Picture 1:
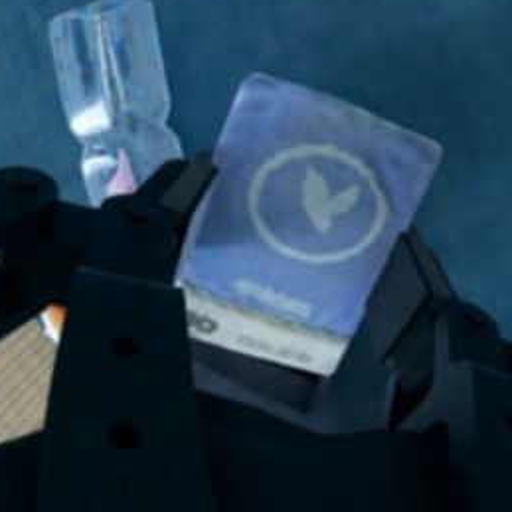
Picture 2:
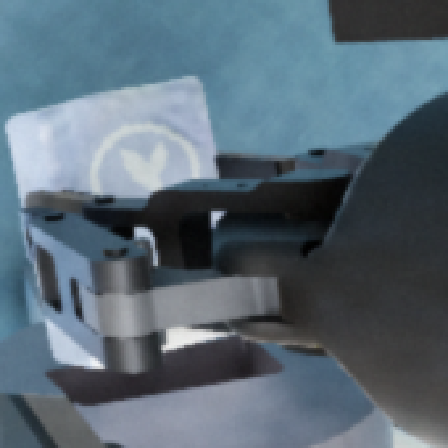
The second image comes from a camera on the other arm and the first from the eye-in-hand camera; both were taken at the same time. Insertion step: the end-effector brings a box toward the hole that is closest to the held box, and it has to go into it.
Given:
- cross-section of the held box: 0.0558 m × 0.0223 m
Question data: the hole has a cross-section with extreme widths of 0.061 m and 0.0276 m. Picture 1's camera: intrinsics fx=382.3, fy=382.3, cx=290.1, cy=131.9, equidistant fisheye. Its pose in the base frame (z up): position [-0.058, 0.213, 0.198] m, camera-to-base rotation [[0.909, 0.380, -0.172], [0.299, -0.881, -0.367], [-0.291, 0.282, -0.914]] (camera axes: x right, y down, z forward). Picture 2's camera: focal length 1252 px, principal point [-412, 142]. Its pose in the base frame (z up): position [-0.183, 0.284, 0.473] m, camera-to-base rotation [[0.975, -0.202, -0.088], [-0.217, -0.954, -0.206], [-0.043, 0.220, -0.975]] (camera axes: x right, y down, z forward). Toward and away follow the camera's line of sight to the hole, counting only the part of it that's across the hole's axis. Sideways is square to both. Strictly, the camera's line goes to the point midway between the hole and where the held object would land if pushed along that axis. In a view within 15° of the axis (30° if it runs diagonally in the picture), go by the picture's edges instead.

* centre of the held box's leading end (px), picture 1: [247, 336]
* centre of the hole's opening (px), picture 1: [242, 347]
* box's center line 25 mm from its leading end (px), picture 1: [275, 273]
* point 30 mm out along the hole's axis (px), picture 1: [266, 290]
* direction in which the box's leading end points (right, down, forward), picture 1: [-0.36, 0.93, 0.10]
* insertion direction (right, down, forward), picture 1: [-0.30, 0.88, 0.37]
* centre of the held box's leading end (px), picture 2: [159, 349]
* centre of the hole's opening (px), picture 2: [162, 371]
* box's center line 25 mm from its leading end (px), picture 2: [139, 264]
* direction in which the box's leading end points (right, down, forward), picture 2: [0.21, 0.98, -0.07]
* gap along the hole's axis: 0.73 cm
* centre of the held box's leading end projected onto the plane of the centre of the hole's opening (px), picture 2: [162, 371]
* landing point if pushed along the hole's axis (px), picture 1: [242, 348]

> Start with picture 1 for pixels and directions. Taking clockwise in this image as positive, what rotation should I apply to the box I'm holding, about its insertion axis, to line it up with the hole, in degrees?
+14°

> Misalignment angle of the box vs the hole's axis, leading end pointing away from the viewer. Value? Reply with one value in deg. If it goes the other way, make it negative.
-16

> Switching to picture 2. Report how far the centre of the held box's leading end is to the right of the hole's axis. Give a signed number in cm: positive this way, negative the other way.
0.02
